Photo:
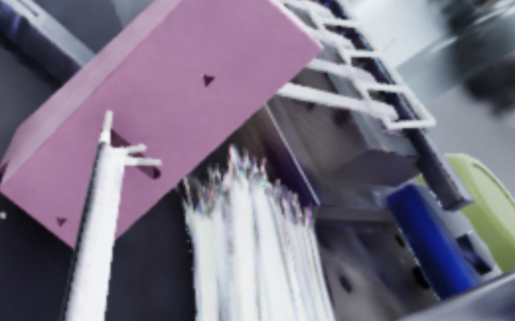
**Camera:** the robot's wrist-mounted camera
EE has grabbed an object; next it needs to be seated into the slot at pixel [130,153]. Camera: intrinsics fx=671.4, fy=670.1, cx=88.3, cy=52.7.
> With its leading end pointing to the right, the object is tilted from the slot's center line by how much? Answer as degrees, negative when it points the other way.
1
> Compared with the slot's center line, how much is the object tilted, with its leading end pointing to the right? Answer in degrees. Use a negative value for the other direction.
1
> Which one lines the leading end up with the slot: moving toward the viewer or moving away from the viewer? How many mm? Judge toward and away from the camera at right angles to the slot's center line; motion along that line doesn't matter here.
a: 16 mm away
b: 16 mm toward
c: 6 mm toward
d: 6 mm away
a
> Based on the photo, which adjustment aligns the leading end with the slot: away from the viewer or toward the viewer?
Away
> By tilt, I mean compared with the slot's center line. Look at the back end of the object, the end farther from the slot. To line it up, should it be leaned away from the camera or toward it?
Toward it
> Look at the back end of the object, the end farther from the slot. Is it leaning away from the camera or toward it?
Away
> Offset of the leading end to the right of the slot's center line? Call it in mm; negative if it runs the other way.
1
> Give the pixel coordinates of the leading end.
x=134, y=138
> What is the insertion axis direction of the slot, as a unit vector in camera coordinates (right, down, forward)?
[0.08, -0.34, 0.94]
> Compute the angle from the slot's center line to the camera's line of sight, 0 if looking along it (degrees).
28°
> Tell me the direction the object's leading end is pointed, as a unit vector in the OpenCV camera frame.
[0.10, -0.36, 0.93]
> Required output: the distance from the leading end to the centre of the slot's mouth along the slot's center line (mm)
21 mm
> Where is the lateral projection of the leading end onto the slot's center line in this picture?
x=128, y=187
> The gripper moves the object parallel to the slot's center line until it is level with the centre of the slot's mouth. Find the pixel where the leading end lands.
x=135, y=108
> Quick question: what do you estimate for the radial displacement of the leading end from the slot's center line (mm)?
16 mm
